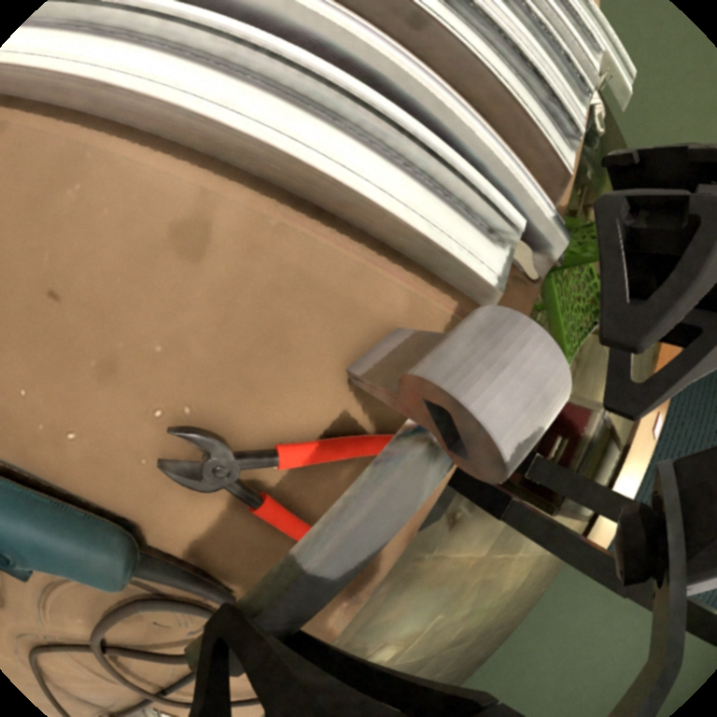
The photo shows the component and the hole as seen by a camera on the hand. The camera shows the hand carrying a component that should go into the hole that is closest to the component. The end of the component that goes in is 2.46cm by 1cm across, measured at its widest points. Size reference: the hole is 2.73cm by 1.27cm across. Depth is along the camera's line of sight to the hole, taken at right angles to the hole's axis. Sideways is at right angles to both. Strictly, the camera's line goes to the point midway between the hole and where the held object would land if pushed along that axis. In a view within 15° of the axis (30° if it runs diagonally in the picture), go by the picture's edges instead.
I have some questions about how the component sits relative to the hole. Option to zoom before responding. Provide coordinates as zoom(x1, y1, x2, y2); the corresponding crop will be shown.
zoom(190, 230, 560, 600)
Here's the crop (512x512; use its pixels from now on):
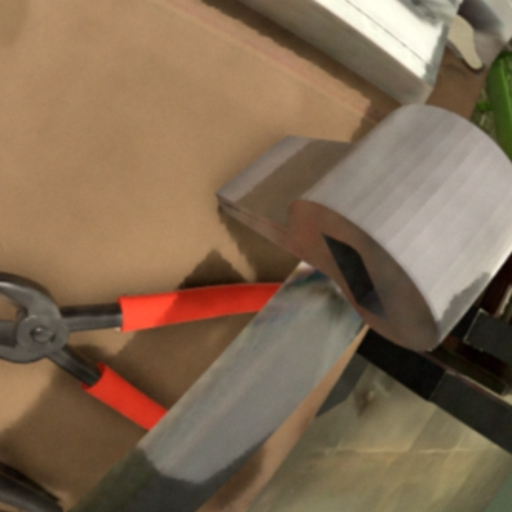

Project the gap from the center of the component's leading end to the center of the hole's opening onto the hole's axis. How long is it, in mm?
5.7 mm

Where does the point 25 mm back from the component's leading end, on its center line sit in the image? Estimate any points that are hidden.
(268, 377)

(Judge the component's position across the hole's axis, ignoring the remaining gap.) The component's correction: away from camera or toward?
Toward the camera.

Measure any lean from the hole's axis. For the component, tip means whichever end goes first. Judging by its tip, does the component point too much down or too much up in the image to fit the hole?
up

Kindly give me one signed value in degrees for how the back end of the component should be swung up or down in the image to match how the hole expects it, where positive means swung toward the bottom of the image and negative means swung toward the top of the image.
-7.6°

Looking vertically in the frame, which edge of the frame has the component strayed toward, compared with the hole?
The top edge

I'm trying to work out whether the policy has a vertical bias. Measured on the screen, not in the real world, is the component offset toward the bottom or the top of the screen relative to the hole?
Top

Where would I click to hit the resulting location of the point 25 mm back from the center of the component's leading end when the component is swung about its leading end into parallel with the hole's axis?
(258, 367)

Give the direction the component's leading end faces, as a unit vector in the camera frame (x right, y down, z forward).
[0.66, -0.72, 0.22]

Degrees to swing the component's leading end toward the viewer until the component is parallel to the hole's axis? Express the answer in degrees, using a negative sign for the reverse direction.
-5.4

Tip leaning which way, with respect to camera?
Toward the camera.

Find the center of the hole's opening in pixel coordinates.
(357, 280)

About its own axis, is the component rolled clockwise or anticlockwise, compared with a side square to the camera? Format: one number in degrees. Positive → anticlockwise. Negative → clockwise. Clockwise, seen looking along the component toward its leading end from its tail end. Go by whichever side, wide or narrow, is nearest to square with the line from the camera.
35.8

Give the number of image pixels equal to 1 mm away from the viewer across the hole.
1.4

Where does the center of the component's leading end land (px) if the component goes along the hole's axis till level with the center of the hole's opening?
(354, 279)

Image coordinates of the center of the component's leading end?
(337, 295)

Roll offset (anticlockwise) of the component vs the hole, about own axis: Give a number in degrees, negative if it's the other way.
-5.8
